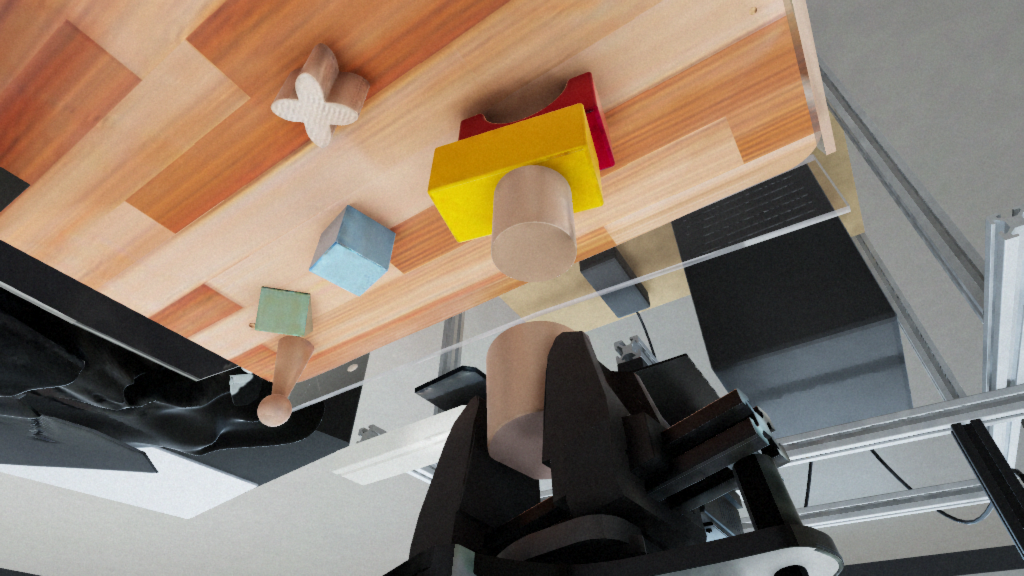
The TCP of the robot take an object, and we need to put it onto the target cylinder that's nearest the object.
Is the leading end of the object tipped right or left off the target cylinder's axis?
Left
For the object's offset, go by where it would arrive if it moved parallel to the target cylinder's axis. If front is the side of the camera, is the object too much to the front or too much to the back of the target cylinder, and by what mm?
Too much to the back, 3 mm.
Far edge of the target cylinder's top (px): (534, 283)
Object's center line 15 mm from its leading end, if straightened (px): (537, 403)
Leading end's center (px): (536, 357)
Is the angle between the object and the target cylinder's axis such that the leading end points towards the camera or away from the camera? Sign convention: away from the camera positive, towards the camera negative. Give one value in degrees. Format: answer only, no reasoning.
+10
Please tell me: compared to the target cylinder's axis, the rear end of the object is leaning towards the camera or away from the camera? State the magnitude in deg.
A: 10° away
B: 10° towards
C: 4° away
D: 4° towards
B
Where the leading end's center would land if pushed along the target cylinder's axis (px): (534, 261)
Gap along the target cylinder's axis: 38 mm
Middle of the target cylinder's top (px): (533, 254)
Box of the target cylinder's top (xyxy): [490, 222, 577, 283]
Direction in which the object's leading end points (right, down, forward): [-0.05, -0.62, 0.78]
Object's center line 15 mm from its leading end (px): (541, 397)
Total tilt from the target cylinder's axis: 11°
